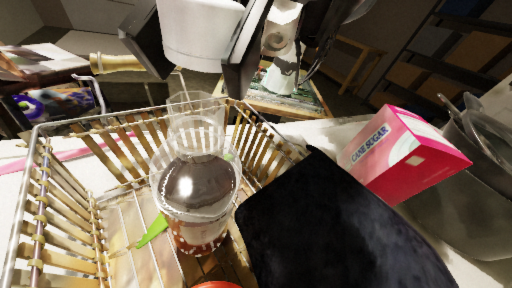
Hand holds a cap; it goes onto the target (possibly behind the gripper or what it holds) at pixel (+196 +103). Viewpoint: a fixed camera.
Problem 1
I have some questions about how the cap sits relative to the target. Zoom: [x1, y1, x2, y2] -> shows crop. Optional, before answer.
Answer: [90, 0, 300, 210]
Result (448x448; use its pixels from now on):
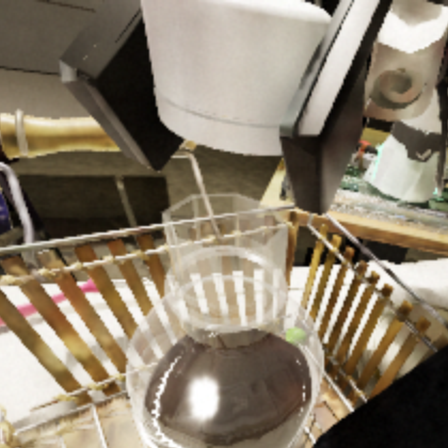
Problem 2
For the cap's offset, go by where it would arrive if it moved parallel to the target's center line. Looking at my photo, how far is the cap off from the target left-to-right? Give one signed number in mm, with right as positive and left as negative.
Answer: +4.2 mm
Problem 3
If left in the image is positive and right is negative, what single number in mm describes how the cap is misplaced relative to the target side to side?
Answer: -4.2 mm
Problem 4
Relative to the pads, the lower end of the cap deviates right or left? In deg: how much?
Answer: 1° right
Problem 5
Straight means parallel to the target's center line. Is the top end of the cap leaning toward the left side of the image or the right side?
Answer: Left side
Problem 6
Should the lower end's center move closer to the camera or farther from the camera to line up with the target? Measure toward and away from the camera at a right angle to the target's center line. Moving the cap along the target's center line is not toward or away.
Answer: Closer
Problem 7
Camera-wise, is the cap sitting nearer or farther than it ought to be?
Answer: farther
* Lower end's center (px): (245, 122)
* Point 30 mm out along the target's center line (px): (219, 57)
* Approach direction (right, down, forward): [-0.21, 0.71, 0.67]
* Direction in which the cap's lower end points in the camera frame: [-0.18, 0.70, 0.69]
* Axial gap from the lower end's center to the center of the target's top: 0.0191 m
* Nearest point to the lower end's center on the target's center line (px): (222, 128)
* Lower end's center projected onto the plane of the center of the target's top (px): (246, 209)
